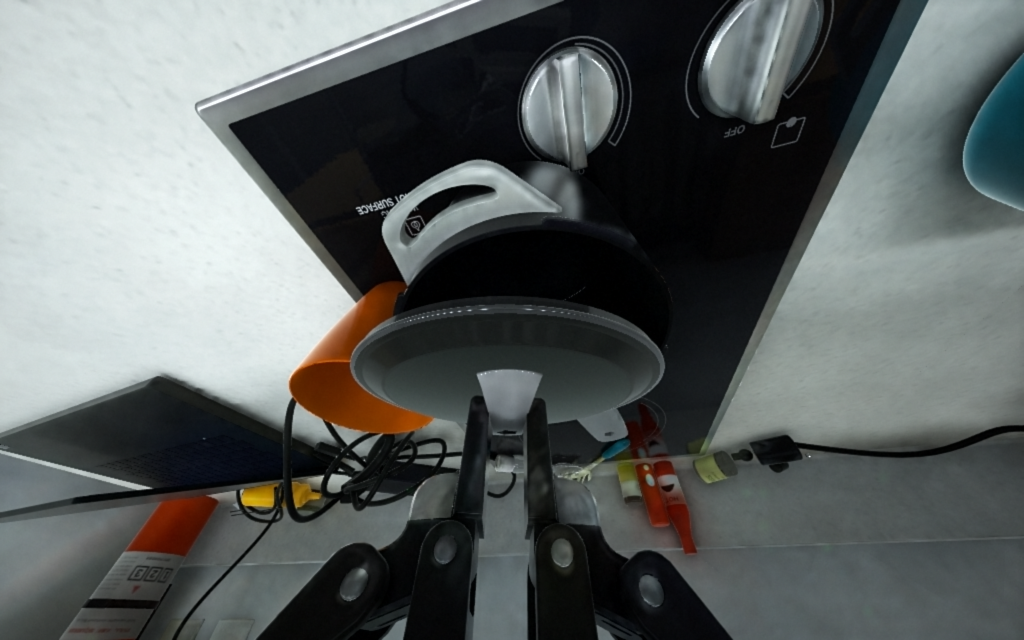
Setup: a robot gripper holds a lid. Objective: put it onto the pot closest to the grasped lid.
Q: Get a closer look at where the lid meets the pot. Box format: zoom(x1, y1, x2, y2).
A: zoom(260, 40, 840, 620)
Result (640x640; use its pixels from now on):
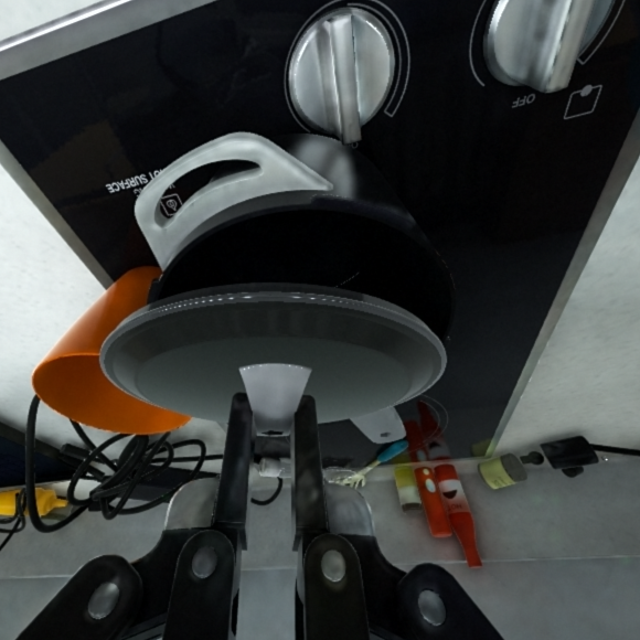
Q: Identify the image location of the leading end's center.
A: [273, 372]
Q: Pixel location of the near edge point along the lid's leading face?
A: [262, 282]
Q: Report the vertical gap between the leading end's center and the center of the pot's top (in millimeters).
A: 15 mm
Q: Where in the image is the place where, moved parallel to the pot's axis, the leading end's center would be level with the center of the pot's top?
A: [274, 340]
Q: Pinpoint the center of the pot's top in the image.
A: [301, 339]
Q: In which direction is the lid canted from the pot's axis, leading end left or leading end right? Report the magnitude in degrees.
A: 0°
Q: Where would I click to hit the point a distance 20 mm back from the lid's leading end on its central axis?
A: [273, 430]
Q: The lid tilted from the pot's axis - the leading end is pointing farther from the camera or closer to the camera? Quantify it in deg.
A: Closer, 13°
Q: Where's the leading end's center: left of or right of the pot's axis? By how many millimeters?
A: Left, 11 mm
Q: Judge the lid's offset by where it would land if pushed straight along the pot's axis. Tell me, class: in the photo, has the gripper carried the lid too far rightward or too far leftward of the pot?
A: It has carried it too far leftward.
